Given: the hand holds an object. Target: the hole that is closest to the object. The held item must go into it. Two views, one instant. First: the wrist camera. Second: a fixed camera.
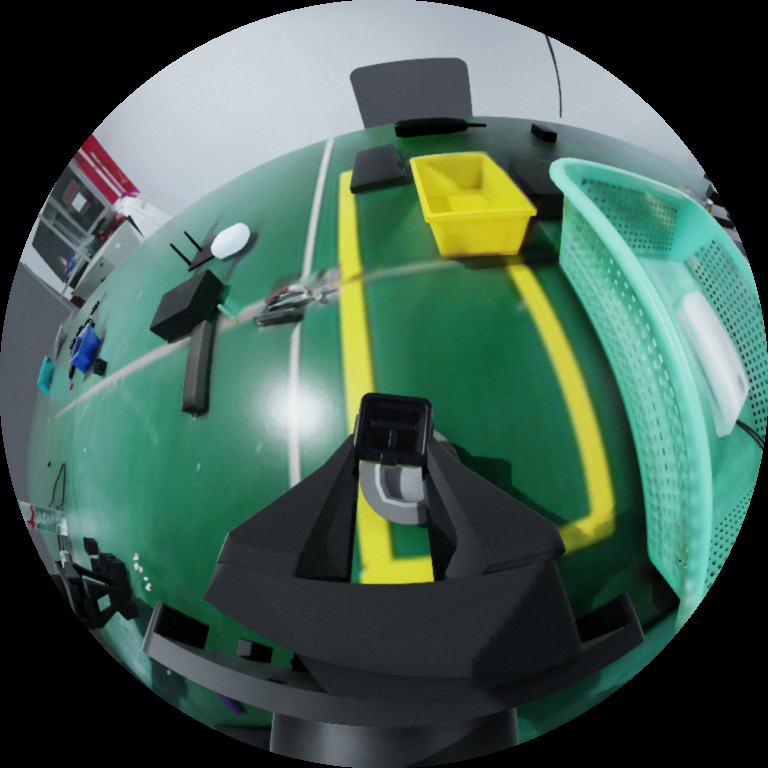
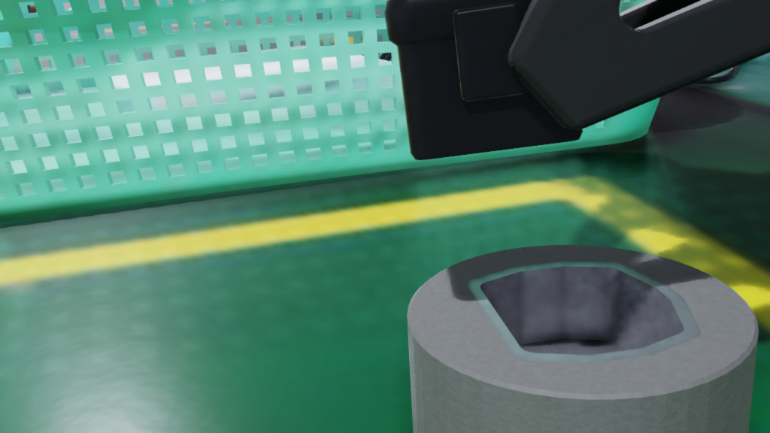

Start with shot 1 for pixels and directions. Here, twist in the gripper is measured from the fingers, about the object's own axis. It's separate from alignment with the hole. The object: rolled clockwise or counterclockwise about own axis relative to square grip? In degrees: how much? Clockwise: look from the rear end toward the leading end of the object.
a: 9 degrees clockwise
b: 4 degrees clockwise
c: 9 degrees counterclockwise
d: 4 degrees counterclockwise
a
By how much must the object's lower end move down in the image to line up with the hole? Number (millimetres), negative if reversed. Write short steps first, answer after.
Leading end at [394, 439], hole at [409, 474]
Gap along the axis ≈ 33.4 mm
Pushed straight in, it lands at [403, 447]
Its miss has a component of 27.2 px up in the image
Scale that way ≈ 1.66 px/mm
Offset = 27.2 / 1.66 = 16.4 mm
So: +16.4
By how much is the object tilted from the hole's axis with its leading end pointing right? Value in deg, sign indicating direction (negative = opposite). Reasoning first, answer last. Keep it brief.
Leading end at [394, 439]
20 mm back along its center line: [393, 429]
If it were straight, that would be at [387, 432]
The difference has a component of 6.5 px right
At about 2.42 px/mm, that's 6.5 / 2.42 = 2.7 mm
Its rear end leans asin(2.7 / 20) = 8° that way, so its leading end points left
So: -8
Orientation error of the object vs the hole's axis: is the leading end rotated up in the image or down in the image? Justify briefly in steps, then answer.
Leading end at [394, 439]
20 mm back along its center line: [393, 429]
If it were straight, that would be at [387, 432]
The difference has a component of 2.6 px up in the image
At about 2.4 px/mm, that's 2.6 / 2.4 = 1.1 mm
Its rear end leans asin(1.1 / 20) = 3° that way, so its leading end points down in the image
So: down
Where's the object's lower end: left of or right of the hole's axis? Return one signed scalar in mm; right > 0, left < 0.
-3.0
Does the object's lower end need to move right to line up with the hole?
yes
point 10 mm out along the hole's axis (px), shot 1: [407, 474]
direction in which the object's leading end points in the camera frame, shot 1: [0.06, 0.40, 0.91]
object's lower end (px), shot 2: [488, 139]
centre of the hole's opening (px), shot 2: [575, 305]
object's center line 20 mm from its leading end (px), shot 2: [475, 15]
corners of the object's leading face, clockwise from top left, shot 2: [408, 139], [552, 121], [586, 139], [411, 162]
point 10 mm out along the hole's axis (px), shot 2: [576, 255]
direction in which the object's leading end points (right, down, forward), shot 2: [0.13, 0.97, 0.21]
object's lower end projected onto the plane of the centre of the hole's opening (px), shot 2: [491, 323]
